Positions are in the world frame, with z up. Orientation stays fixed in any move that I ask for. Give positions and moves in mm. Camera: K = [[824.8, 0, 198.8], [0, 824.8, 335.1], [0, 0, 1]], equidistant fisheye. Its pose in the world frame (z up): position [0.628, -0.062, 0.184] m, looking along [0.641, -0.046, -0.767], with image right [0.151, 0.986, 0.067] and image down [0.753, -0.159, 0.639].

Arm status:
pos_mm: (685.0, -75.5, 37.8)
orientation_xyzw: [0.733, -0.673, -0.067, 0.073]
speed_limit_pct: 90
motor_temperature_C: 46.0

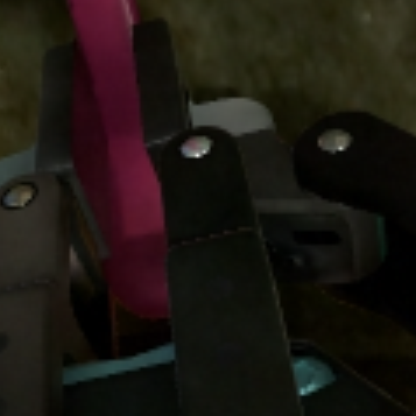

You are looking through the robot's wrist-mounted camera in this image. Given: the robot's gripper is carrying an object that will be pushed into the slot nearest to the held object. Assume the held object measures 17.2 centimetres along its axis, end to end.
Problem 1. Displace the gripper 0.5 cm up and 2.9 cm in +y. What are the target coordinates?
(685.0, -46.5, 42.8)
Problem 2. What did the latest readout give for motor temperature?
46.0 C
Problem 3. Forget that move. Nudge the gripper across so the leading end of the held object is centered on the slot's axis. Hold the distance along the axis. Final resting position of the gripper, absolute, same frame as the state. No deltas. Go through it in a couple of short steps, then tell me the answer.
Now at (685.0, -75.5, 37.8)
Move by (0.0, -9.2, 5.3)
x: 685.0 + 0.0 = 685.0
y: -75.5 - 9.2 = -84.7
z: 37.8 + 5.3 = 43.1
Final answer: (685.0, -84.7, 43.1)
